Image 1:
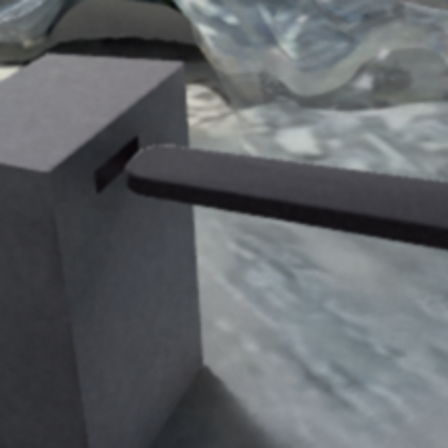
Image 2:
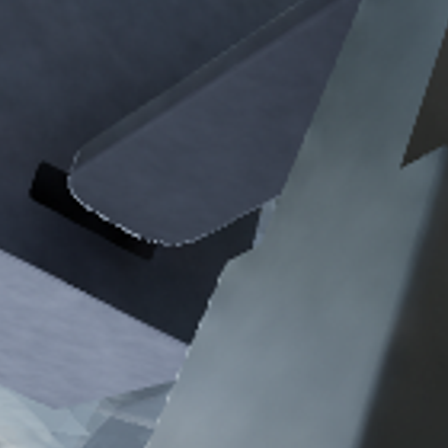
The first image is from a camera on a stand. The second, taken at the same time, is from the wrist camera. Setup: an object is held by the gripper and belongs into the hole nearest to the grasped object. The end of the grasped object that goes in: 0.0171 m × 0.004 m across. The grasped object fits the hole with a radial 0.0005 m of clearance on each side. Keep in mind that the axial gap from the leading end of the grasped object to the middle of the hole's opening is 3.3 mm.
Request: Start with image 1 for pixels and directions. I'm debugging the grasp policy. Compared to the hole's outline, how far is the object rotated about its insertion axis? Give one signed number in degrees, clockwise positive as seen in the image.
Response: 4°

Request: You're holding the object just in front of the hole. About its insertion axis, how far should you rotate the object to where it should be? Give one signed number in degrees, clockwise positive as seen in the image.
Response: -4°

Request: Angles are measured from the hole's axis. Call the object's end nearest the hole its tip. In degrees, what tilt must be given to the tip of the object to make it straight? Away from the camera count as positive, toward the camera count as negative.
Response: +5°

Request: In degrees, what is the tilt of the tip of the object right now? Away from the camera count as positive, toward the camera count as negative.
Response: -5°

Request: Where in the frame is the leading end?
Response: (132, 165)

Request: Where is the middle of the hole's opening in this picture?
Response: (118, 163)

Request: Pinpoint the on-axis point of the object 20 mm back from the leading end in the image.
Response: (238, 181)

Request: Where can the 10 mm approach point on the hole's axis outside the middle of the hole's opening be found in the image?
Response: (165, 171)

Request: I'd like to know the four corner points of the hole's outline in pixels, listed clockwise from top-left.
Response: (93, 172), (137, 134), (139, 155), (96, 195)

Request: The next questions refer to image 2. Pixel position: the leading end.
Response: (113, 208)

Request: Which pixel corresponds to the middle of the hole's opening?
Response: (96, 211)

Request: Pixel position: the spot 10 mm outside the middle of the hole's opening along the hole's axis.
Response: (147, 191)

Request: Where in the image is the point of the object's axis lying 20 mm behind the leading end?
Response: (211, 152)

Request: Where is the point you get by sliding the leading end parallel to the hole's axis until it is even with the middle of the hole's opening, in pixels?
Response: (97, 214)

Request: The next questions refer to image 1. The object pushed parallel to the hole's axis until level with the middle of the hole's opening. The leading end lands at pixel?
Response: (117, 162)

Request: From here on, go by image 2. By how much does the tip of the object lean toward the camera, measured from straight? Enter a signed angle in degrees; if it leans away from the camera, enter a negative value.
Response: -2°

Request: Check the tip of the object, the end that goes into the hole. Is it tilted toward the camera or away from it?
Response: Away from it
